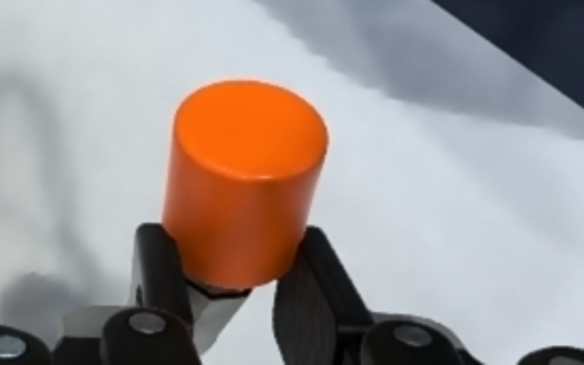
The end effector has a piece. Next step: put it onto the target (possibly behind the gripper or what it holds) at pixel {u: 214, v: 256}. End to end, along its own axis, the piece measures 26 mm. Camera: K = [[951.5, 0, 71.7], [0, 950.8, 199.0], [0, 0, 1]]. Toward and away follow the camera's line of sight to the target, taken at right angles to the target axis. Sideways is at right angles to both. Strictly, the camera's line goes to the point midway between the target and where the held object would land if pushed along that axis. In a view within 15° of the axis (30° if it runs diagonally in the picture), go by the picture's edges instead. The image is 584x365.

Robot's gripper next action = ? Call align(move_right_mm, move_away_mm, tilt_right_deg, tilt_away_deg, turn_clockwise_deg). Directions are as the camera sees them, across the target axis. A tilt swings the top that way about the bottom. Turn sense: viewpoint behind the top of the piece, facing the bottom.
align(-0.3, 0.0, 15, 0, 0)
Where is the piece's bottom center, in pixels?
[229, 238]
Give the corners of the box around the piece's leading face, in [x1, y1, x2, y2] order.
[160, 190, 298, 291]
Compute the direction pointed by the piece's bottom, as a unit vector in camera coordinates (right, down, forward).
[-0.02, 0.71, 0.71]
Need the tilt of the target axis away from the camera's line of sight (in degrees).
40.3 deg
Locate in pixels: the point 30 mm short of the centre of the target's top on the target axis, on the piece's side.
[284, 154]
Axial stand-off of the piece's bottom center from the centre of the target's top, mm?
6.1 mm
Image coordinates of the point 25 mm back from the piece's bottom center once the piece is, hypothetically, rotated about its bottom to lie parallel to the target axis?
[288, 150]
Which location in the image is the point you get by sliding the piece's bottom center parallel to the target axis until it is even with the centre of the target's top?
[216, 257]
